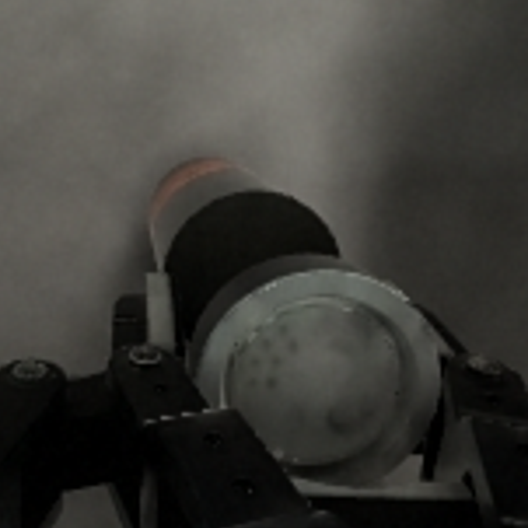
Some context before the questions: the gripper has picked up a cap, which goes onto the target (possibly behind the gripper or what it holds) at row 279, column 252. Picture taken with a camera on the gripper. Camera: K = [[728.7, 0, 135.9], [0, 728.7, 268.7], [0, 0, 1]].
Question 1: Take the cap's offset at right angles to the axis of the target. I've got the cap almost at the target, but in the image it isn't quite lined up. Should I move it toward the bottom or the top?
top
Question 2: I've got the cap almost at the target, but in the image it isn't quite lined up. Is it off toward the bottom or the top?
bottom
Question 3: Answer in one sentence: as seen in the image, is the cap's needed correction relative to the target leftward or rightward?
Its needed correction is leftward.
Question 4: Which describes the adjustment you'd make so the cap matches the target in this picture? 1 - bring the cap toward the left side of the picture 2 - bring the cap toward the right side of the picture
1
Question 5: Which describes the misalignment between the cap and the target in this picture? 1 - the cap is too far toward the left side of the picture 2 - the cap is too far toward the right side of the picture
2
